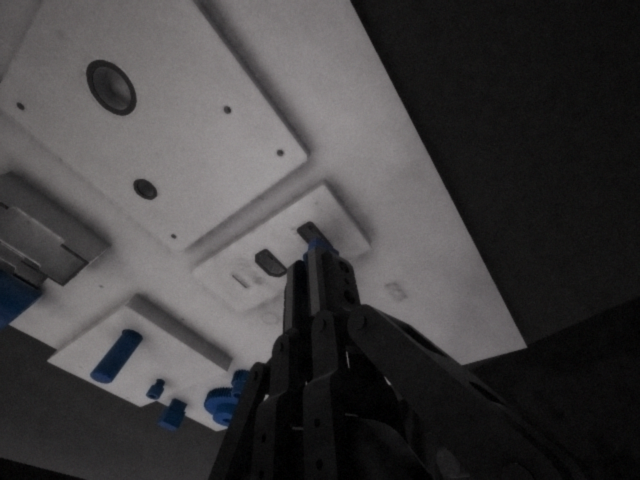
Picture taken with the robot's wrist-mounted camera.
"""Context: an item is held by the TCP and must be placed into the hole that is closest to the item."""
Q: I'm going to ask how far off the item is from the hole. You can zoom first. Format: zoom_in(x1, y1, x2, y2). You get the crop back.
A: zoom_in(270, 200, 370, 300)
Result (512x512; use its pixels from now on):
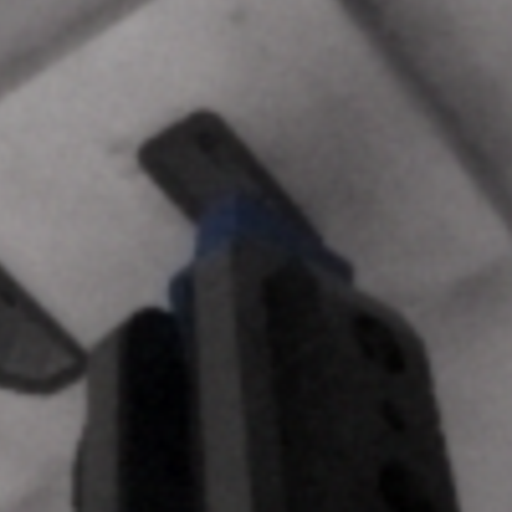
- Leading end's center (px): (278, 240)
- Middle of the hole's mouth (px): (231, 200)
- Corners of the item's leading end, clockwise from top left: (199, 214), (237, 182), (355, 266), (316, 294)
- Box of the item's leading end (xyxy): [199, 182, 355, 294]
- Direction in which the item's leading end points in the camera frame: [0.06, -0.66, 0.75]
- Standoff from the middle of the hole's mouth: 0.78 cm
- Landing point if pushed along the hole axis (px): (282, 202)

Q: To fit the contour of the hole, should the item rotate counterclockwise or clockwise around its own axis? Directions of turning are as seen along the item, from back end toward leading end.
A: Clockwise

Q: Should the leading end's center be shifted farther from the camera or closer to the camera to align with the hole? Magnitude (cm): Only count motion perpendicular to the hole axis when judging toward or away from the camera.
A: Farther, 0.07 cm

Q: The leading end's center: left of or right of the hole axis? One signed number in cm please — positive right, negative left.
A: +0.60

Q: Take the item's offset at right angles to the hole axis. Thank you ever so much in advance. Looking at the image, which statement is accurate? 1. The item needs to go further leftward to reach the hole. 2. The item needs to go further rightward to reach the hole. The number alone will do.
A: 1

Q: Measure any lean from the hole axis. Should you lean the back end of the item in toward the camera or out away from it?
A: toward

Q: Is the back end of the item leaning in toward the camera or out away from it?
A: away
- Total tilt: 7°
